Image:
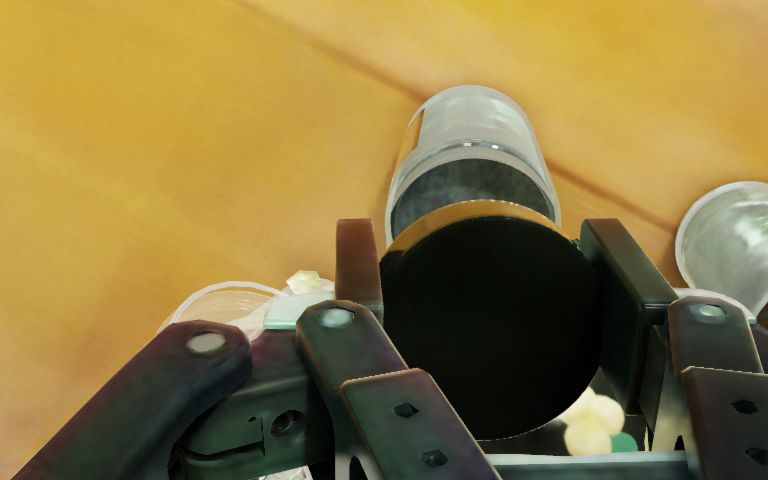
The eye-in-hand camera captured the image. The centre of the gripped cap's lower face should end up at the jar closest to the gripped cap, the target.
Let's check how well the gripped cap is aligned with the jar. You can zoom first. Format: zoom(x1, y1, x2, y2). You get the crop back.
zoom(210, 20, 670, 480)
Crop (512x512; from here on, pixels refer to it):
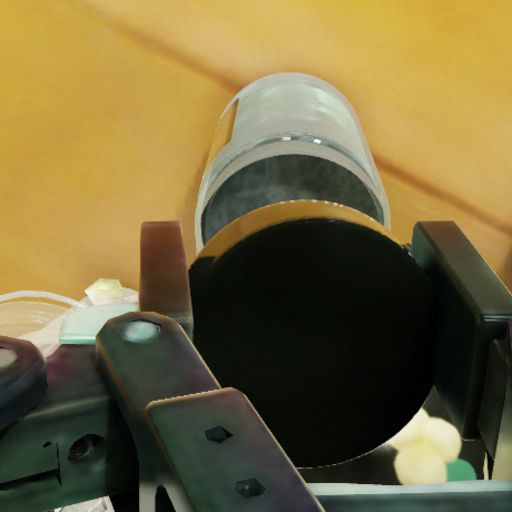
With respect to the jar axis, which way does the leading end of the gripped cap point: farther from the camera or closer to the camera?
Farther
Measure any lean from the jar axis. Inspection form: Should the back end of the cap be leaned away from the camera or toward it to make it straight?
The back end should be leaned 3° away from the camera.
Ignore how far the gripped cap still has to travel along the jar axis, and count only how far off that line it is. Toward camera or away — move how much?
4 mm toward the camera.
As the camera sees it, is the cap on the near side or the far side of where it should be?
the far side
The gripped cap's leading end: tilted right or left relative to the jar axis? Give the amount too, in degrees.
Left, 8°
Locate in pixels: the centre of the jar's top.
(292, 235)
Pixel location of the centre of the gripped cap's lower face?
(300, 321)
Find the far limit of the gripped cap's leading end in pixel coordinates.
(305, 434)
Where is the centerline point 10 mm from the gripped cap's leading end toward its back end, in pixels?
(309, 342)
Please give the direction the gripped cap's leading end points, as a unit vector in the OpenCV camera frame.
[-0.05, -0.28, 0.96]
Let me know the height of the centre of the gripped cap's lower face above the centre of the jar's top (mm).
34 mm
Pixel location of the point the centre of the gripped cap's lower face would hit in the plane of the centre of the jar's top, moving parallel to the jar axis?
(296, 254)
